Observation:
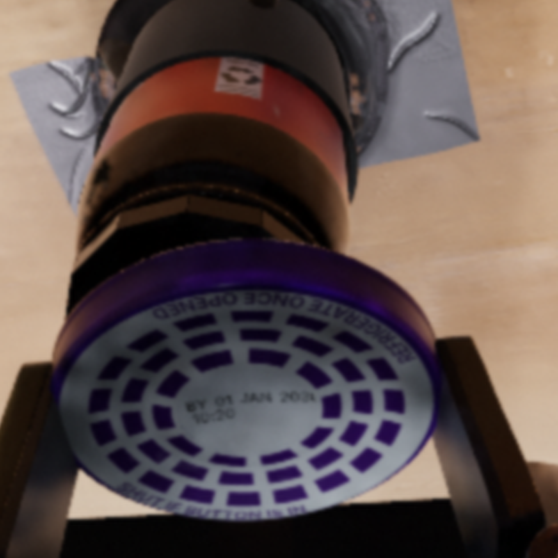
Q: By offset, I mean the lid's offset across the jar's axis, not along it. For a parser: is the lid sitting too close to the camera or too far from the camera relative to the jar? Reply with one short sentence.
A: It is too close to the camera.
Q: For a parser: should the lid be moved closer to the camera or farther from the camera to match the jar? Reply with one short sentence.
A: It should be moved farther from the camera.
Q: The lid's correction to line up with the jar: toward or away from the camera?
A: Away
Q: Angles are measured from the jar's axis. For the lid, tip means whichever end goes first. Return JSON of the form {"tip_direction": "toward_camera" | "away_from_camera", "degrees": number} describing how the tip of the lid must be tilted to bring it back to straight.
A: {"tip_direction": "away_from_camera", "degrees": 8}
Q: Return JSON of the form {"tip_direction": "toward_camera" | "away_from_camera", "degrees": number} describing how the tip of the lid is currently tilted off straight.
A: {"tip_direction": "toward_camera", "degrees": 8}
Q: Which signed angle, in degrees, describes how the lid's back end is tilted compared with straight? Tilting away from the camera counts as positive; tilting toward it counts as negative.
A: +8°
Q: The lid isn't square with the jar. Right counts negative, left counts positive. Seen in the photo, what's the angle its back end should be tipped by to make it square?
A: 5°
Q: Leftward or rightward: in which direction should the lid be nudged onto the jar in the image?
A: Leftward
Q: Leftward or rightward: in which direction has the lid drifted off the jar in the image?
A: Rightward
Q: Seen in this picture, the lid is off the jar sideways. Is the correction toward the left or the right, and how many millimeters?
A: Toward the left, 10.5 mm
